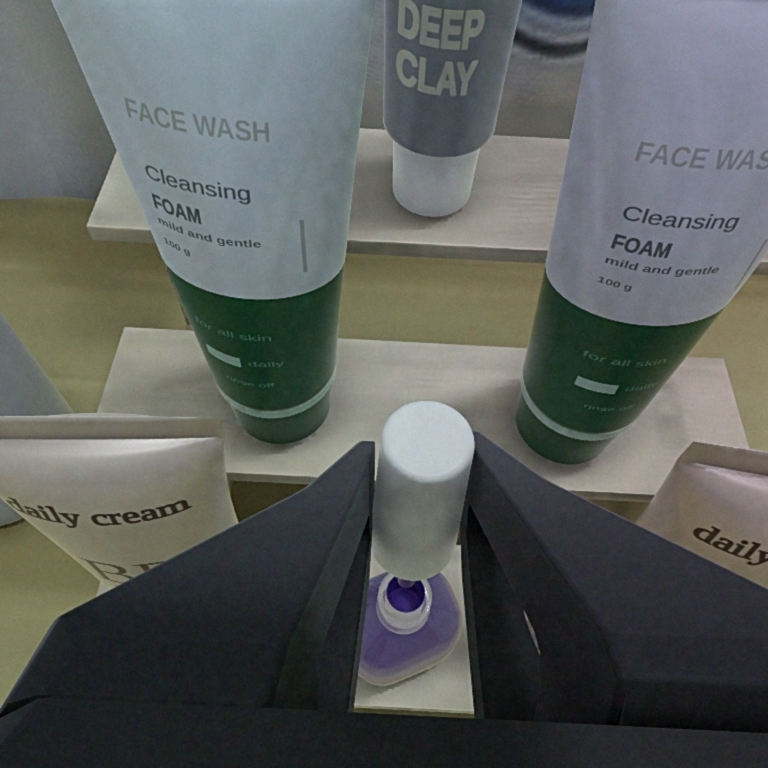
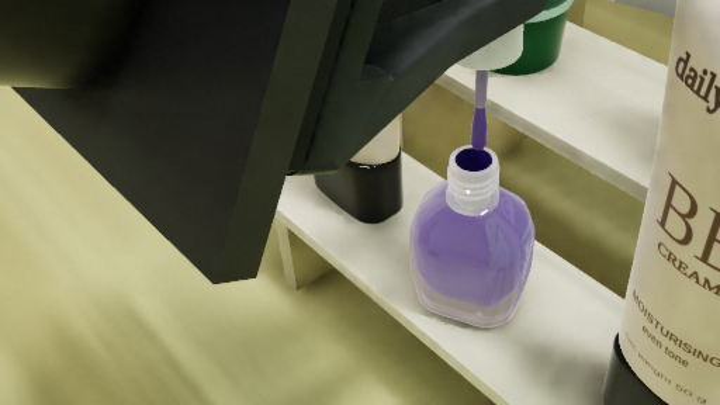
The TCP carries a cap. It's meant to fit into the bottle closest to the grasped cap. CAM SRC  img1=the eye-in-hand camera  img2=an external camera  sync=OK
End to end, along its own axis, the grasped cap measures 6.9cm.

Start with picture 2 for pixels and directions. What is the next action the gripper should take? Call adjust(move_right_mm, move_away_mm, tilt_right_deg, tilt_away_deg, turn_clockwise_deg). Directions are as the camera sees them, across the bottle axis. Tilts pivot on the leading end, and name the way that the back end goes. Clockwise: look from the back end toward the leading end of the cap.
adjust(-1.1, -1.4, -1, -1, 0)
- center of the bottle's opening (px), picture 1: (405, 592)
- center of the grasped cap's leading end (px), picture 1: (405, 581)
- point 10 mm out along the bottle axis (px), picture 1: (408, 580)
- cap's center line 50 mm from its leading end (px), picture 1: (419, 490)
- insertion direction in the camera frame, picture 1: [-0.03, 0.54, 0.84]
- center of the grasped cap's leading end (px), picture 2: (478, 147)
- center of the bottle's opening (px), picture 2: (473, 159)
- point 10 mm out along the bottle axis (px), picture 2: (474, 127)
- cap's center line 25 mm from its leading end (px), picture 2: (482, 59)
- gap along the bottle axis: 2.8 mm
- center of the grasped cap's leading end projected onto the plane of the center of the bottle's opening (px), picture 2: (478, 155)
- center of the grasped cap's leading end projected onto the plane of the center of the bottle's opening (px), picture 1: (405, 584)
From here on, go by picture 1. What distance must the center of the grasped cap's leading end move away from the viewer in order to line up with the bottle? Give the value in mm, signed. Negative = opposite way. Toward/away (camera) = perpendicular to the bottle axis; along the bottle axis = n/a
-1.7
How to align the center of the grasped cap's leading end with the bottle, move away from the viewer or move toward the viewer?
toward
